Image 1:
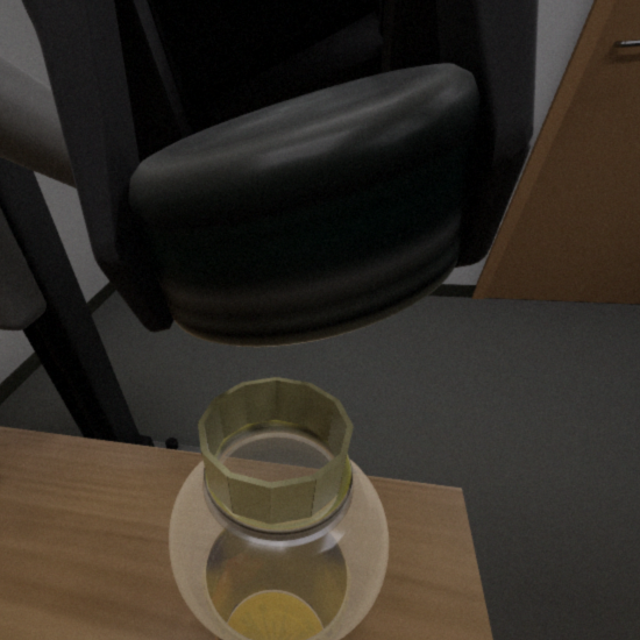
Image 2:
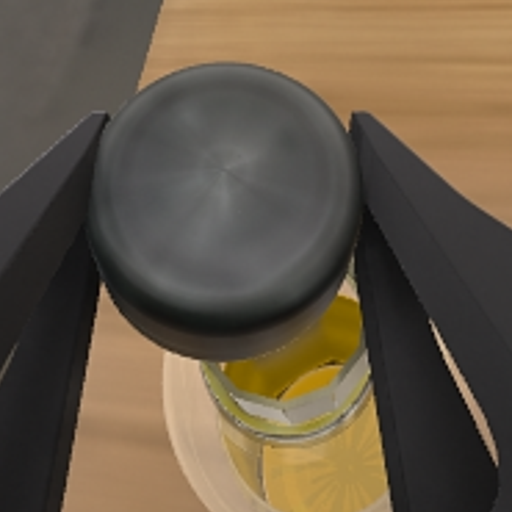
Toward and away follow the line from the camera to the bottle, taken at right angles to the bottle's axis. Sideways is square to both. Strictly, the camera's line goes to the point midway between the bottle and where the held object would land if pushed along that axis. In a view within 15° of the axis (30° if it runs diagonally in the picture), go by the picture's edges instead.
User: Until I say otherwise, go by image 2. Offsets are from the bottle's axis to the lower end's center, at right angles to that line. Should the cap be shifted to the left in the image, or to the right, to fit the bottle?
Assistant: It should be shifted to the right.
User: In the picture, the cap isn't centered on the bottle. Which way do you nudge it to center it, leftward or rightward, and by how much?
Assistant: Rightward, 2.9 mm
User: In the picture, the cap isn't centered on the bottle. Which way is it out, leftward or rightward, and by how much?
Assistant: Leftward, 2.9 mm
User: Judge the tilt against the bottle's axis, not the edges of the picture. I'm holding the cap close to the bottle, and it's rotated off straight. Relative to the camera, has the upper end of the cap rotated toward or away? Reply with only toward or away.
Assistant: toward
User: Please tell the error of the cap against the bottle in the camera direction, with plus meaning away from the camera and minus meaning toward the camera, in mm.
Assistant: +4.2 mm
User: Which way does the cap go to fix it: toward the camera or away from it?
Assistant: Toward the camera, 4.2 mm.
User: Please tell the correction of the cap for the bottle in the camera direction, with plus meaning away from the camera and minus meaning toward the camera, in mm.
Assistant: -4.2 mm
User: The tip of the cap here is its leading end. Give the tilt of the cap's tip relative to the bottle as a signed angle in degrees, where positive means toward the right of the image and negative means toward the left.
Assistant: -9°
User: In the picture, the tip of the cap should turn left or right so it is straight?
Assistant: right
